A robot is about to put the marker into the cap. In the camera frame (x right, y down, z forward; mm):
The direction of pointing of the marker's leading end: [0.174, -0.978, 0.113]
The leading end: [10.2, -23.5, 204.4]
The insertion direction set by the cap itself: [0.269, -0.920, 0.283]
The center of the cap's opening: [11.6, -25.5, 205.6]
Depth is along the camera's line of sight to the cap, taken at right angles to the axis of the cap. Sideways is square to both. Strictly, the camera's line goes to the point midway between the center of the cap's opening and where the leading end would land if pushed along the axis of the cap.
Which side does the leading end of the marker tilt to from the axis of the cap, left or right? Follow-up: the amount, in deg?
left, 6°
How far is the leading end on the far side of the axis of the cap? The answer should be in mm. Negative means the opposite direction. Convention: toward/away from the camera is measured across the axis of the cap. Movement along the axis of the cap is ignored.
-0.5
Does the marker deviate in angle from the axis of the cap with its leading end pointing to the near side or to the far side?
near side
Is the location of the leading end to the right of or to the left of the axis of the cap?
left
